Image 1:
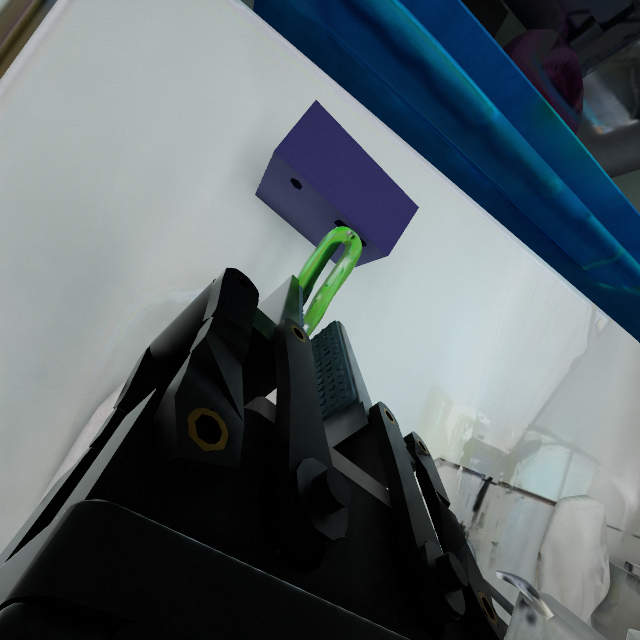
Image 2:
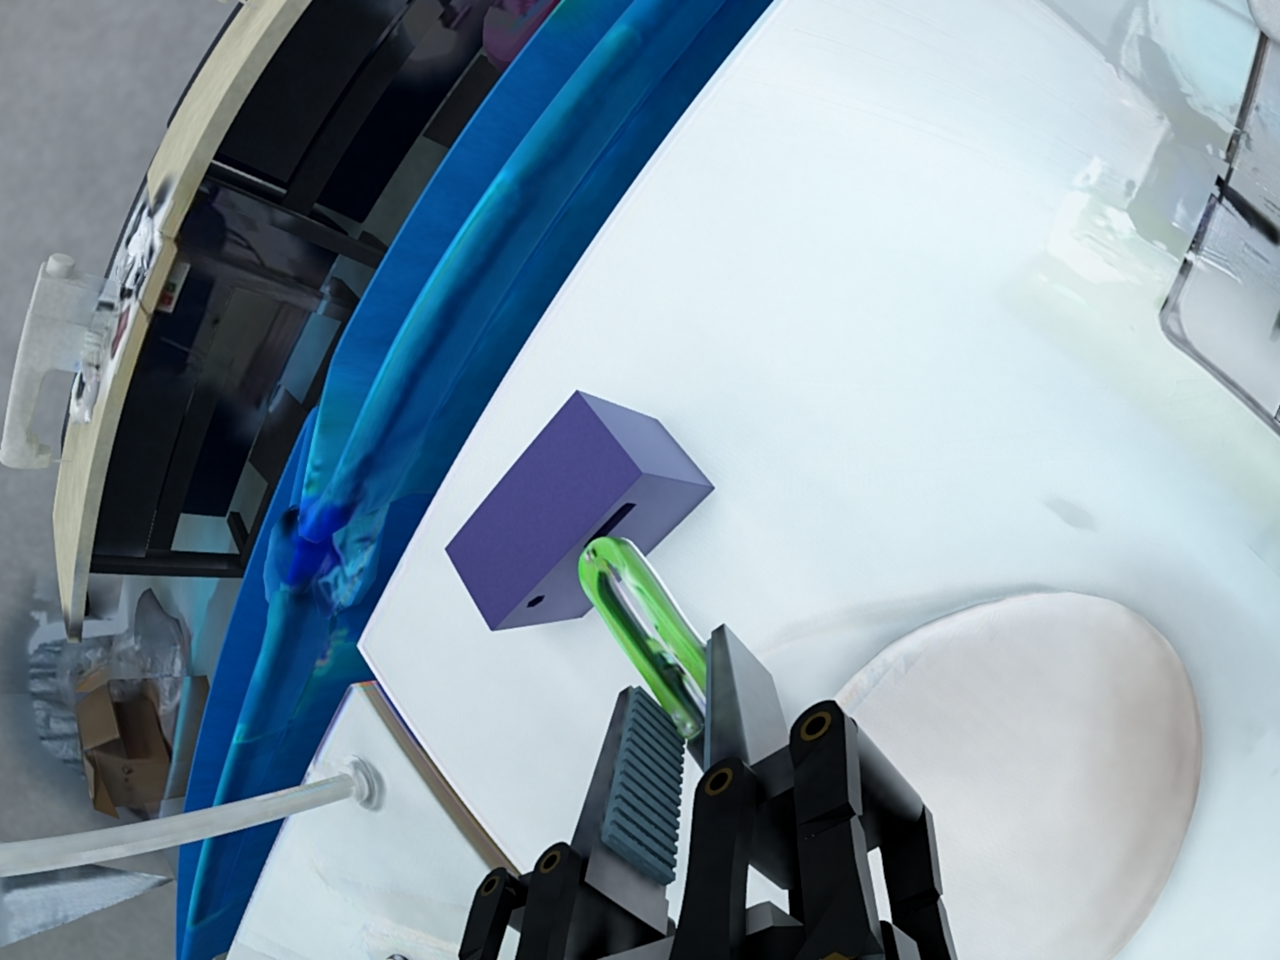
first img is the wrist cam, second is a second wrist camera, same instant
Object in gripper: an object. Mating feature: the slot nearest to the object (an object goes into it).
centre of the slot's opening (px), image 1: [350, 233]
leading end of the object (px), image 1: [351, 232]
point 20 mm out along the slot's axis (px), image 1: [333, 258]
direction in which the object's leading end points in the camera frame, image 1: [0.51, -0.82, 0.27]
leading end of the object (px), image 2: [593, 545]
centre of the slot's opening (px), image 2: [608, 526]
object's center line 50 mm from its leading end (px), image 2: [678, 671]
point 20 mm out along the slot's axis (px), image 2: [641, 571]
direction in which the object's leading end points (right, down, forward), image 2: [-0.54, -0.71, 0.45]
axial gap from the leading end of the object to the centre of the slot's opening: 6.3 mm
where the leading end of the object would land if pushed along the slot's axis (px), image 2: [583, 531]
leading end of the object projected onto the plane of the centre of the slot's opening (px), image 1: [357, 224]
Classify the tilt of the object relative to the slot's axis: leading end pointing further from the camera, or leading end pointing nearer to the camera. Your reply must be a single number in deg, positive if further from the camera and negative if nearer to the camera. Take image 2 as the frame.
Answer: 3
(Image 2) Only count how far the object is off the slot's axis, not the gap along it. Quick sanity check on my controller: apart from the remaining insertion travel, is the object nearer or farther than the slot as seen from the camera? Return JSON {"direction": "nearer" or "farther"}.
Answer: {"direction": "nearer"}
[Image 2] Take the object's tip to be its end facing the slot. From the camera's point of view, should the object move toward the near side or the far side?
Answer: Toward the far side.
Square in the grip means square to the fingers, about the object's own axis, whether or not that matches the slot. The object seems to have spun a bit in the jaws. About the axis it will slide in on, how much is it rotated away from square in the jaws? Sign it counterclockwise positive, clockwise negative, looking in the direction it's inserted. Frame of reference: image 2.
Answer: 10°
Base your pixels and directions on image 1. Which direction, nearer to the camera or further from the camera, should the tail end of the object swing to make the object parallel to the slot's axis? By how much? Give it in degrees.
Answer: further, 3°
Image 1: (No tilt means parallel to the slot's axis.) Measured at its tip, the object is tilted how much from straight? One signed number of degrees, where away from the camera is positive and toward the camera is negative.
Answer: +3°
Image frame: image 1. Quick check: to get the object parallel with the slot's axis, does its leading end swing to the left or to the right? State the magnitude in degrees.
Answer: right, 1°
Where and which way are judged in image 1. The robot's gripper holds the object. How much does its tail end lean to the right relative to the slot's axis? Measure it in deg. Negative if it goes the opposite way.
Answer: 1
